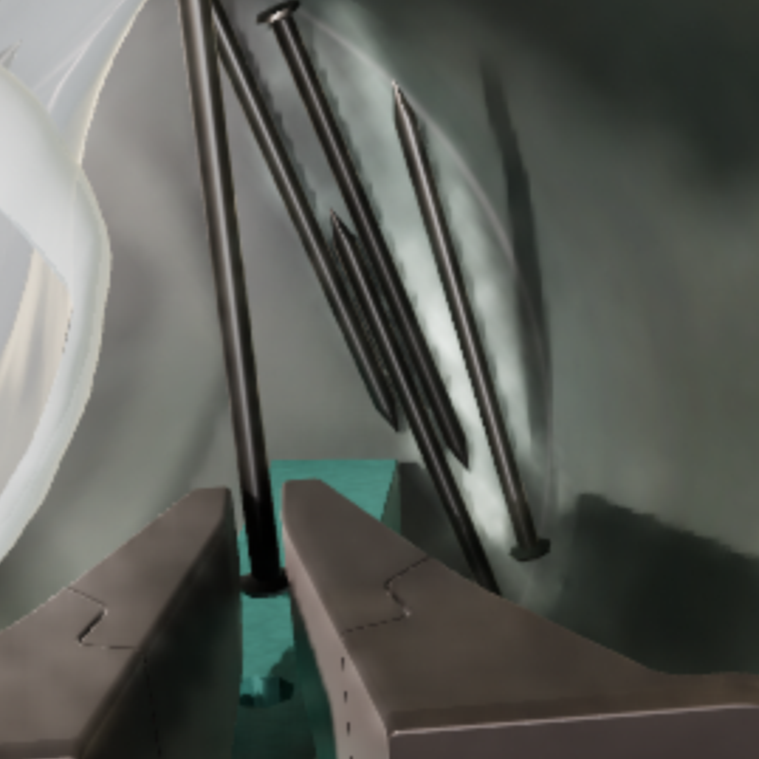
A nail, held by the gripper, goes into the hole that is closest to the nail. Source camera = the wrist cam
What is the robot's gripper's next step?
Tilt the nail's tail end 3° right, pivoting on its leading end. Shift the nail 2 mm left and 1 mm farther from the camera. Then slide it straight in.
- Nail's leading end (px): [268, 587]
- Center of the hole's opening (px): [260, 691]
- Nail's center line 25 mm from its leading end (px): [240, 365]
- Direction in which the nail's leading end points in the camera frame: [0.12, 0.94, 0.33]
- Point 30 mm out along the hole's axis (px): [242, 432]
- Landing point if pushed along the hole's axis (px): [275, 696]
